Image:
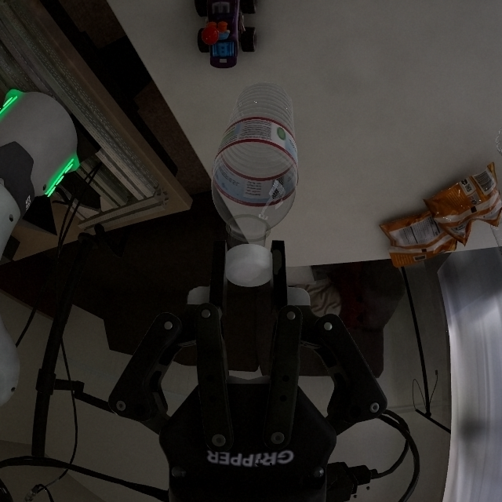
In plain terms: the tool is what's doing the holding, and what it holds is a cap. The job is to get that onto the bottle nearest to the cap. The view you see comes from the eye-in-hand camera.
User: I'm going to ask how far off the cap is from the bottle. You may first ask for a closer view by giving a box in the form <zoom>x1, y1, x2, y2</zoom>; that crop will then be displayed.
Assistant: <zoom>200, 210, 300, 310</zoom>
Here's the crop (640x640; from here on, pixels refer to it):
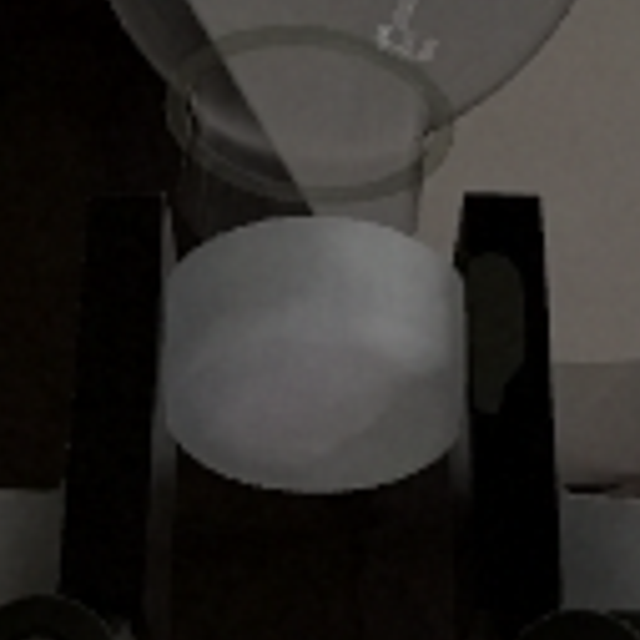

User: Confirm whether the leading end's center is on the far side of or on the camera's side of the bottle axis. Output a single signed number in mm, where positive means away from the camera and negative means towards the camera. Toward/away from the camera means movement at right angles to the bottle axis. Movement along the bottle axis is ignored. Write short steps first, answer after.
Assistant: Leading end at (315, 312), bottle at (297, 211)
Gap along the axis ≈ 8.8 mm
Pushed straight on, it lands at (325, 231)
Its miss has a component of 15.9 px away from the camera
Scale that way ≈ 5.83 px/mm
Offset = 15.9 / 5.83 = 2.7 mm
So: +2.7

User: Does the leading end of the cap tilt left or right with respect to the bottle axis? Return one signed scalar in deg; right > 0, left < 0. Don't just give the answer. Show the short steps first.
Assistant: Leading end at (315, 312)
10 mm back along its center line: (314, 404)
If it were straight, that would be at (304, 410)
The difference has a component of 9.0 px right
At about 11.43 px/mm, that's 9.0 / 11.43 = 0.8 mm
Its back end leans asin(0.8 / 10) = 5° that way, so its leading end points left
So: -5

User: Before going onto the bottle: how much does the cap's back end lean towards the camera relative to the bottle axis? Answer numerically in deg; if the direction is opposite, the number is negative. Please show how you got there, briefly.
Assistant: If it were straight, the cap would be seen about 60° from end-on
It's seen about 54° from end-on
Its back end leans 60 - 54 = 6° towards the camera, so its leading end points away from the camera
So: +6

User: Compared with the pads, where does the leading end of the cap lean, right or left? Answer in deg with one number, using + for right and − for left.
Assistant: 0

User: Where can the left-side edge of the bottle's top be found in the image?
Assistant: (175, 196)

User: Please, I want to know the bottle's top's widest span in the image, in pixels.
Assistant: 243 px

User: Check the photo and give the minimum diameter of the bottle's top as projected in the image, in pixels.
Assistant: 133 px

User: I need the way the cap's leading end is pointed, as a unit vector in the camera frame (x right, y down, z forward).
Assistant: [0.01, -0.79, 0.61]

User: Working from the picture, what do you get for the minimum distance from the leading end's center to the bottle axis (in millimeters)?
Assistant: 3.9 mm
